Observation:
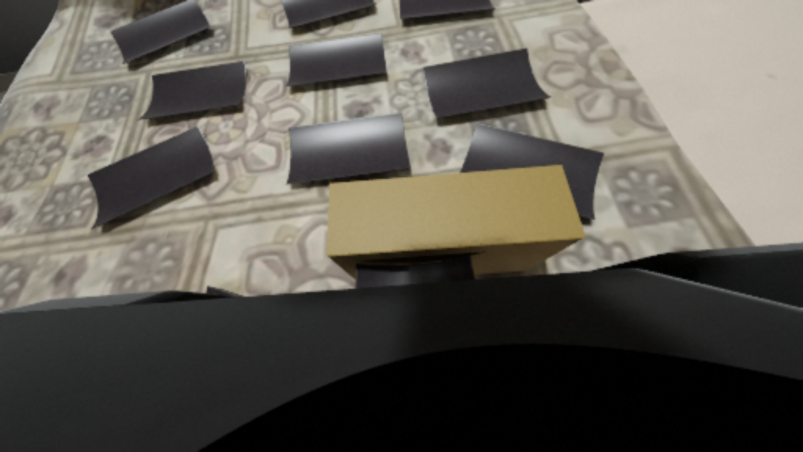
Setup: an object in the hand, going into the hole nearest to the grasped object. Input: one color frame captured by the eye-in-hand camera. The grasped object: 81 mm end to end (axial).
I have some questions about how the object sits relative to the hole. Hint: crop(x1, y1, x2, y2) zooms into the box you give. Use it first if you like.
crop(330, 150, 600, 420)
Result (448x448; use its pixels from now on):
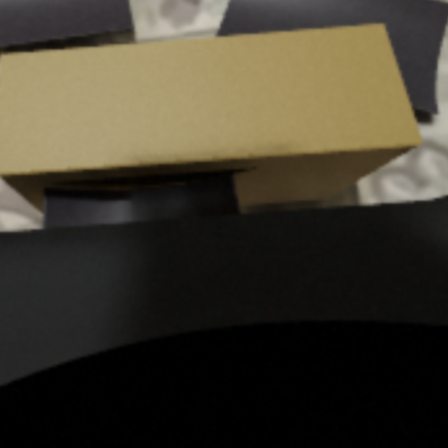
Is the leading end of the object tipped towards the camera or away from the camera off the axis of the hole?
Away
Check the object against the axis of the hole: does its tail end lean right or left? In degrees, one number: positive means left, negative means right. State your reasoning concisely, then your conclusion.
Leading end at (138, 185)
10 mm back along its center line: (141, 222)
If it were straight, that would be at (141, 223)
The difference has a component of 0.1 px right
At about 3.98 px/mm, that's 0.1 / 3.98 = 0.0 mm
Its tail end leans asin(0.0 / 10) = 0° that way
So: 0
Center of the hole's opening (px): (152, 180)
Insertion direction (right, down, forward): [-0.06, -0.92, 0.38]
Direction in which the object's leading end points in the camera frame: [-0.05, -0.86, 0.50]
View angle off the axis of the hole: 75 degrees
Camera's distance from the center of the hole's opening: 11.7 cm
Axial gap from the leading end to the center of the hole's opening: 1.0 mm
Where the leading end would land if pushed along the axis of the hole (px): (137, 181)
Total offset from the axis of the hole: 3.7 mm
